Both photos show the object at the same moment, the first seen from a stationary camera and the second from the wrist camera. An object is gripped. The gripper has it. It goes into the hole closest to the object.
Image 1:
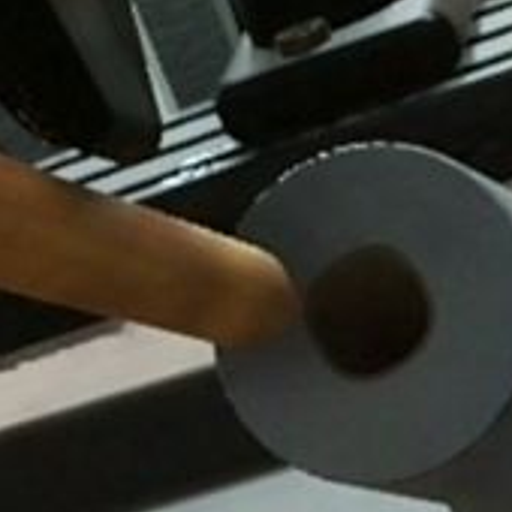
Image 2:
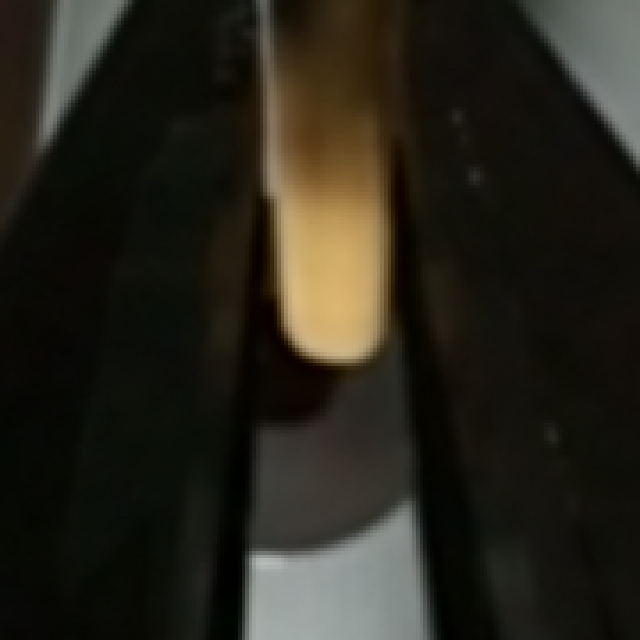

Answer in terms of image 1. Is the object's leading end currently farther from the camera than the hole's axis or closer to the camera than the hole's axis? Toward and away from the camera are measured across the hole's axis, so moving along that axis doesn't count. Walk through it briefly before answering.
Image 1: leading end at (256, 302), hole at (369, 313)
Image 2: leading end at (335, 316), hole at (274, 360)
Let g be the gap along the axis, d the offset away from image 1's camera, and s the offset downward in image 1
s ≈ 2.1 mm
In image 1 it looks 8.4 mm out along the axis: 0.35 g + 0.94 d - 0.01 s = 8.4
In image 2 it looks 2.4 mm out along the axis: 0.48 g - 0.73 d + 0.48 s = 2.4
Solving: g = 10.6 mm, d = 5.0 mm
=> Farther
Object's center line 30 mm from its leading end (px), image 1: (95, 252)
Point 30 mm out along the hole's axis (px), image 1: (230, 264)
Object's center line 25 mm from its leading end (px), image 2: (330, 89)
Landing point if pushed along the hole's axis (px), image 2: (338, 398)
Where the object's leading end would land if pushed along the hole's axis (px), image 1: (304, 318)
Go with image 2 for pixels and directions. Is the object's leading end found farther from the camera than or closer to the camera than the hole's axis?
Closer
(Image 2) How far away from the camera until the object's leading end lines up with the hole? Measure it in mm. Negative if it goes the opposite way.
+2.9
